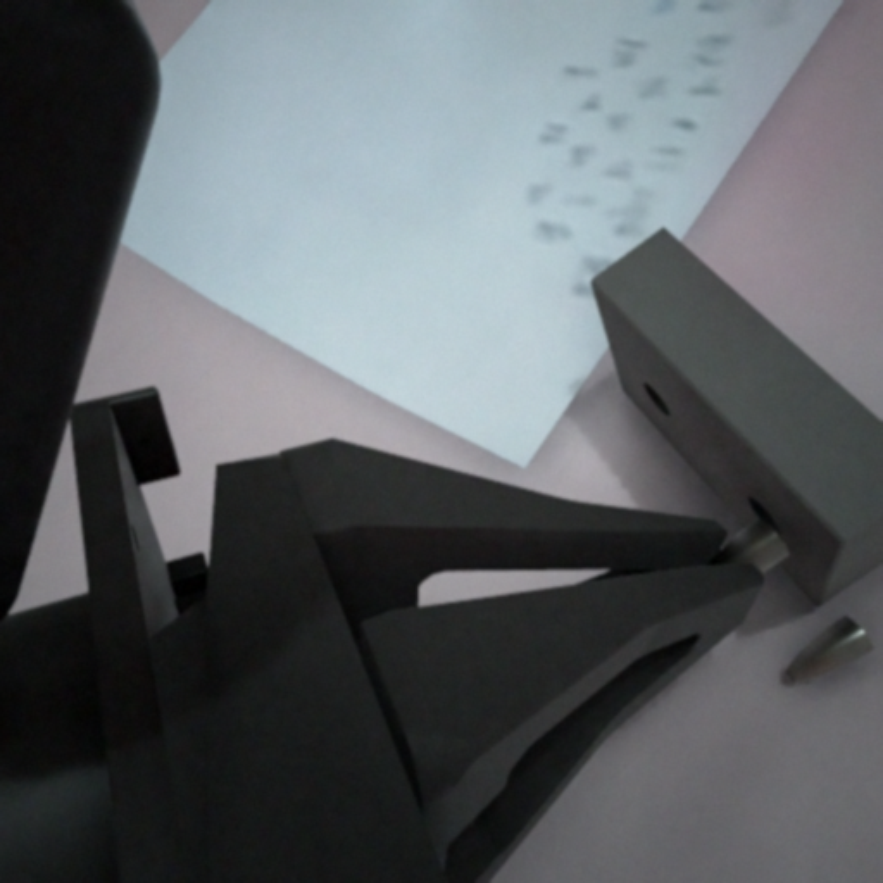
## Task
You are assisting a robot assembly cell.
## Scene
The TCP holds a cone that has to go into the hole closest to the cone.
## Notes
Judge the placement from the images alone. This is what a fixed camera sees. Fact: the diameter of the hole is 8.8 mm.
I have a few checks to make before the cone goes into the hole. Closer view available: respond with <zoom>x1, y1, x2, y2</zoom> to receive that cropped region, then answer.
<zoom>670, 440, 850, 620</zoom>
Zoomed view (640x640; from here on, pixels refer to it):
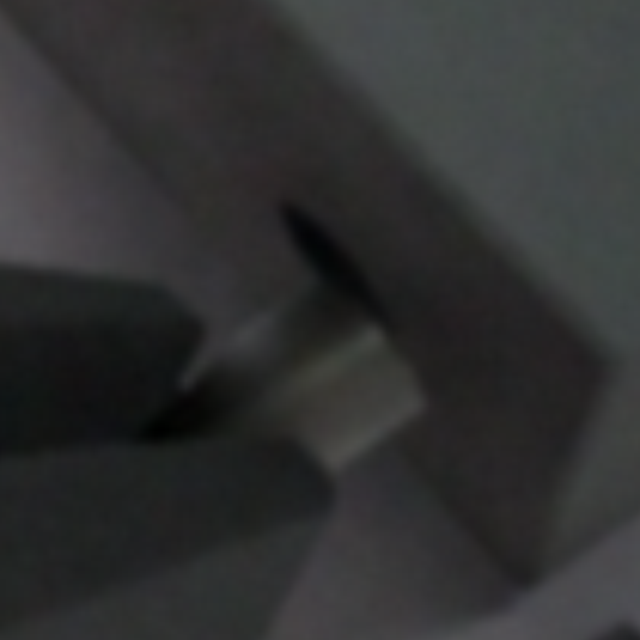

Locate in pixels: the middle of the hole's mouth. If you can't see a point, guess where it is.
[335, 269]

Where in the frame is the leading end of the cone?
[374, 338]

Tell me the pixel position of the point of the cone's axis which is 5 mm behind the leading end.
[292, 395]

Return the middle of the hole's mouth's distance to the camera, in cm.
15.6 cm

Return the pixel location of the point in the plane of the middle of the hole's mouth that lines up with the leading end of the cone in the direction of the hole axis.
[406, 315]

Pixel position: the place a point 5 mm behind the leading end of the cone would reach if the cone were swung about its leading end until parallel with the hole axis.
[292, 395]

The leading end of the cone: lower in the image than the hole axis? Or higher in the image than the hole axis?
lower

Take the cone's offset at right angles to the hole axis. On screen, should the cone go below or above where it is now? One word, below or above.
above

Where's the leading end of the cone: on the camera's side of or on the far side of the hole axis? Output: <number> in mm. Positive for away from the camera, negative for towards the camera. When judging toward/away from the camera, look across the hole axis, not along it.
-5.6

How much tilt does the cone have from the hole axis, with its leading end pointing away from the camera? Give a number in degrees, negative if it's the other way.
-3
